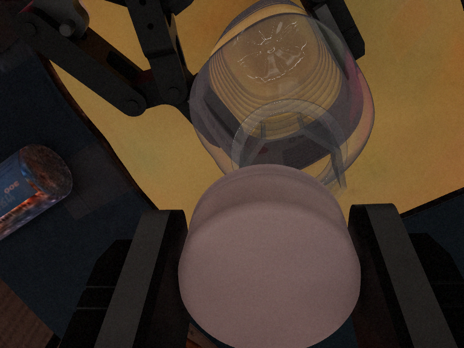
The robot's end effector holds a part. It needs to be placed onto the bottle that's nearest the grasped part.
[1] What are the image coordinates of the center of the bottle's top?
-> [293, 180]
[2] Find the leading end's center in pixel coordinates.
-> [266, 235]
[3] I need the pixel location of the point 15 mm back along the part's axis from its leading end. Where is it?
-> [268, 280]
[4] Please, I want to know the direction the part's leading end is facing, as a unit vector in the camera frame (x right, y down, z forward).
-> [0.06, -0.39, 0.92]
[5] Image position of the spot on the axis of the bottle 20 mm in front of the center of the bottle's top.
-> [300, 223]
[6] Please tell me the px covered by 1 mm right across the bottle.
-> 4.2
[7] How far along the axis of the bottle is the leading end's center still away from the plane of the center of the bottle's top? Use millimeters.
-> 18.5 mm
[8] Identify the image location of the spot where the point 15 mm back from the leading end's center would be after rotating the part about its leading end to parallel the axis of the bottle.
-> [268, 282]
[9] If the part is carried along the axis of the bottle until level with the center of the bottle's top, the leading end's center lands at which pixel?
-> [265, 193]
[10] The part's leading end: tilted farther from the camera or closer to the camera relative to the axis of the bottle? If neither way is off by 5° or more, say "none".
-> none
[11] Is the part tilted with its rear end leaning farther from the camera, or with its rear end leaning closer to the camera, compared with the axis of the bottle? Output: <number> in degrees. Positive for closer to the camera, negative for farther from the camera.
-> 2
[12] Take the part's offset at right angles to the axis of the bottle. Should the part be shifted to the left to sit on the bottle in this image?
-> No
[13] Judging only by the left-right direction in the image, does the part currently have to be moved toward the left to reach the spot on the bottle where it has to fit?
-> No
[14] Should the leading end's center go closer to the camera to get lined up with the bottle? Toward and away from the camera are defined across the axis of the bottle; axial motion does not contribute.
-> Yes
